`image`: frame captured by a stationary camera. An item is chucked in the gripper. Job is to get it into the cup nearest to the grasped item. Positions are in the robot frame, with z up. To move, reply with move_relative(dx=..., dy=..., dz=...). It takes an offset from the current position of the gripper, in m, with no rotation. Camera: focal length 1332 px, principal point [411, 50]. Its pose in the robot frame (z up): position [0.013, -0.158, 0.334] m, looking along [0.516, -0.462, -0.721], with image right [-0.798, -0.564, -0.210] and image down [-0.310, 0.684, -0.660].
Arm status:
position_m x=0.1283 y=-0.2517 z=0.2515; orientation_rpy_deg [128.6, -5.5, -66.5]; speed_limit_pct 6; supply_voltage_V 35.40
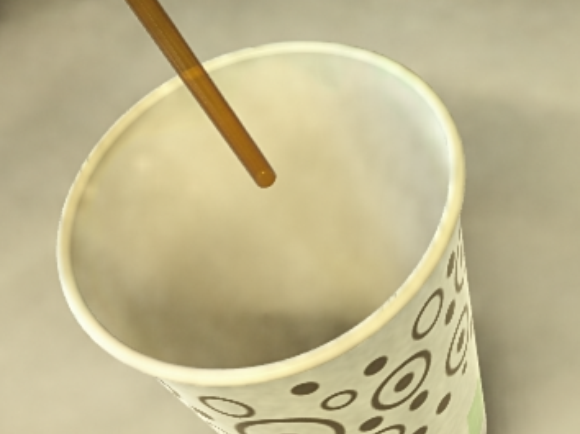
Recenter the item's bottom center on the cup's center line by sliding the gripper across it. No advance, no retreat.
move_relative(dx=0.0043, dy=0.0010, dz=0.0000)

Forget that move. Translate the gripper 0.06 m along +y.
move_relative(dx=0.0000, dy=0.0600, dz=0.0000)
